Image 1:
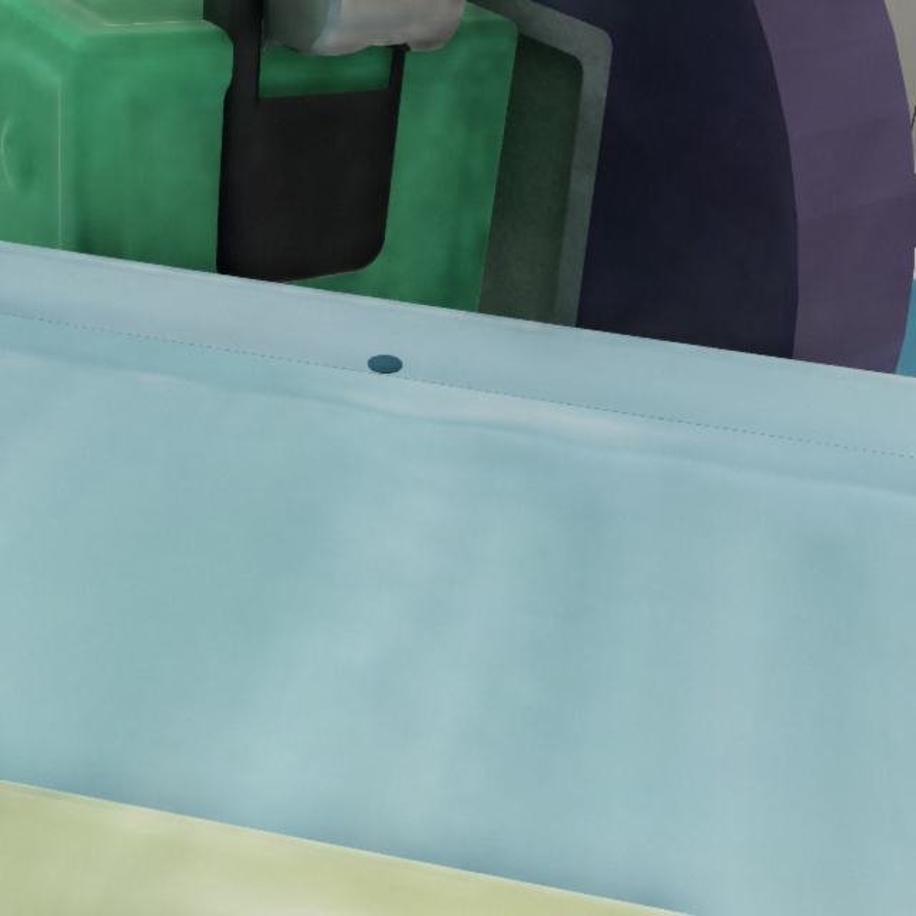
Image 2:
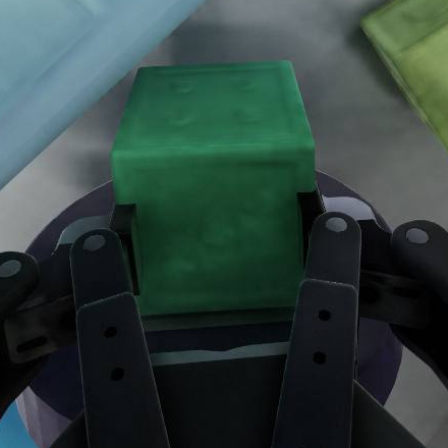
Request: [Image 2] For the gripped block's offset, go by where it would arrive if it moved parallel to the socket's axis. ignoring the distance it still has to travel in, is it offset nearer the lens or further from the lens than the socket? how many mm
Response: nearer the lens, 4.2 mm
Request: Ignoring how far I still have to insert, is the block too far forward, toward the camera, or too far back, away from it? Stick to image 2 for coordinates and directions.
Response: It's too far forward.
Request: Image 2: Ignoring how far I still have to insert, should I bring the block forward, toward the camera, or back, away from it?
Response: I should bring it back.
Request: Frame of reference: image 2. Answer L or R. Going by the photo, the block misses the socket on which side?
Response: R
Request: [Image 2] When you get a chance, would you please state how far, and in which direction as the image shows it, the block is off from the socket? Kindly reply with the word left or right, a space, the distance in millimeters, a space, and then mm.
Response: right 5.4 mm
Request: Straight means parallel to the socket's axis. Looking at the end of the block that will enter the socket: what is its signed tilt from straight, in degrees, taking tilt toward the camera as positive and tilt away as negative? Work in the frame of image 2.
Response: -4°
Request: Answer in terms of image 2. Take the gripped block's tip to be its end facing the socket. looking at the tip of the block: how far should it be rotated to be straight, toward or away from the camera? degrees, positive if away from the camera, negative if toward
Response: -4°
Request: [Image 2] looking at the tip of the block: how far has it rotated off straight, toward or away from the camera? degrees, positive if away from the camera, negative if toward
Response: +4°
